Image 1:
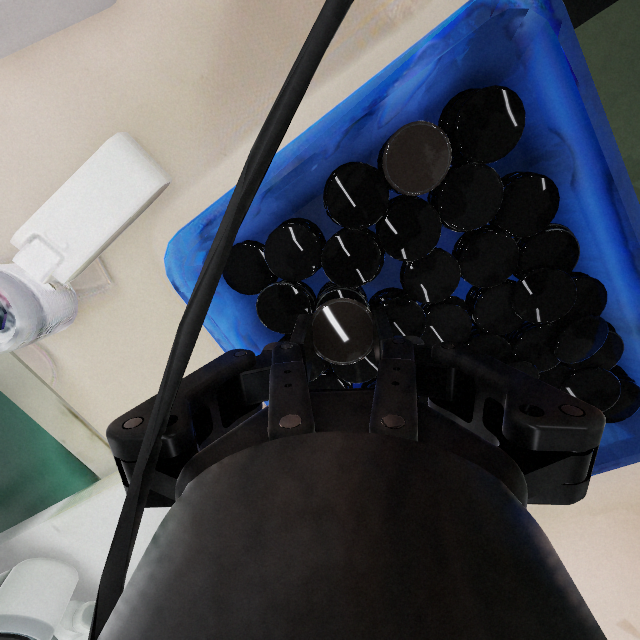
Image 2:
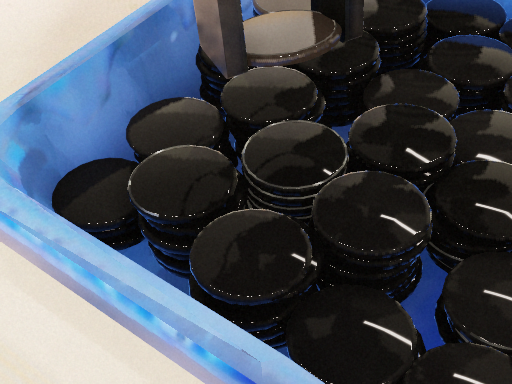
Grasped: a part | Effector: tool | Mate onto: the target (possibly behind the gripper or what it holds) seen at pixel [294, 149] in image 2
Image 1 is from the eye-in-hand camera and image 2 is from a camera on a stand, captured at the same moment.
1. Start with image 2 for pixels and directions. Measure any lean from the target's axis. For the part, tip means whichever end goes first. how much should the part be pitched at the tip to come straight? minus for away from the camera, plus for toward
-9.0°
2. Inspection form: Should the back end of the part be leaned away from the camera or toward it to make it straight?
The back end should be leaned 9.0° toward the camera.
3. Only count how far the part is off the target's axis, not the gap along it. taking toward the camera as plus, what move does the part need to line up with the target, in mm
+5 mm
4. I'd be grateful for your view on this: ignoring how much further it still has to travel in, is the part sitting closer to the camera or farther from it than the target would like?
farther
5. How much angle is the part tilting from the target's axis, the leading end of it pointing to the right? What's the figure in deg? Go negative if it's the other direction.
4.1
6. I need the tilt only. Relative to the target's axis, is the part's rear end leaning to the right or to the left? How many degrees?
4.1° left
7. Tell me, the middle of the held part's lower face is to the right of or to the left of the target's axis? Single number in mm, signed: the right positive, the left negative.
-2
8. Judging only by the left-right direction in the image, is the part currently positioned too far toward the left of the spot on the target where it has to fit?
Yes
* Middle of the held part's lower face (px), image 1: (342, 331)
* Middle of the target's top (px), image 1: (342, 315)
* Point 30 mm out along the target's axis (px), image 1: (342, 333)
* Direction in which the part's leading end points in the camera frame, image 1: [0.06, -0.20, 0.98]
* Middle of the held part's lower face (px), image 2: (281, 41)
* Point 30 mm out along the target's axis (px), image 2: (291, 75)
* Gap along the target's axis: 39 mm
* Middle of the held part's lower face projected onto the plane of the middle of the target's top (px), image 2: (286, 140)
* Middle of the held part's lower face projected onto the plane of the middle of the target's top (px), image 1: (341, 306)
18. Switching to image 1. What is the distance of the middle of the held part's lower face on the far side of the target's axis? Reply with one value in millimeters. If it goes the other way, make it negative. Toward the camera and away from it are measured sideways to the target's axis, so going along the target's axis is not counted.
-6
